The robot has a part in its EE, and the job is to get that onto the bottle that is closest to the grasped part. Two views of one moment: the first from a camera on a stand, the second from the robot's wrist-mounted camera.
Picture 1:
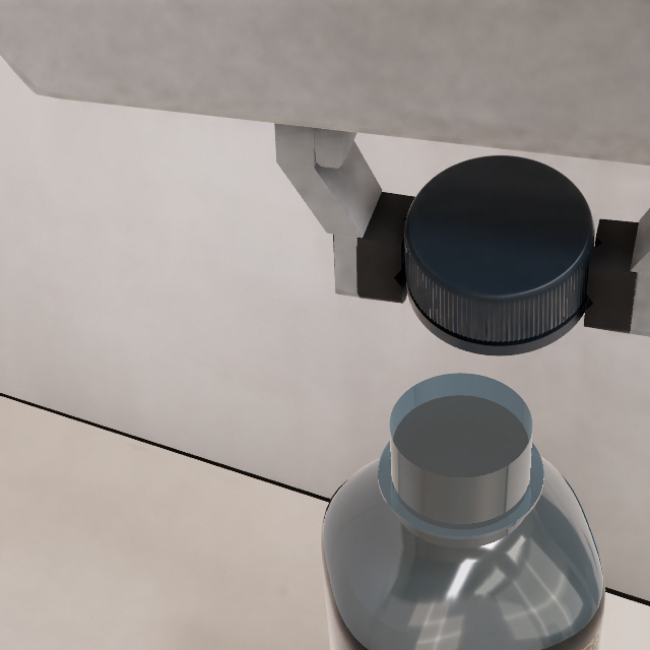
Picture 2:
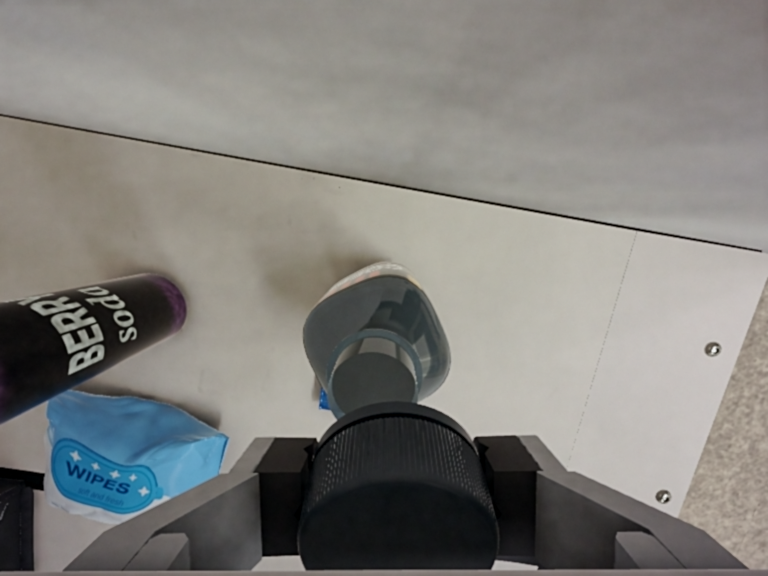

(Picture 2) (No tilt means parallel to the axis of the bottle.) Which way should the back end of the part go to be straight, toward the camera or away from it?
Toward the camera, by 10.4°.
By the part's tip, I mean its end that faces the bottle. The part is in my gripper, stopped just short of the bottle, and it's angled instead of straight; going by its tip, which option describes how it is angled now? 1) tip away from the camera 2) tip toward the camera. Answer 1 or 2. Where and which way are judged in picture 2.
2
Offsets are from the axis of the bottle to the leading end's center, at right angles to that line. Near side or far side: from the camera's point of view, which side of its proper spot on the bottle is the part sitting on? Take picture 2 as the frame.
Near side
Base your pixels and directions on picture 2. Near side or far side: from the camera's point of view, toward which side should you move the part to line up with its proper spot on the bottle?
Far side
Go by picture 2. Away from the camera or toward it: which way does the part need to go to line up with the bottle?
away
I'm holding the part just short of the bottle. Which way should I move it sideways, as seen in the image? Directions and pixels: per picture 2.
Left.
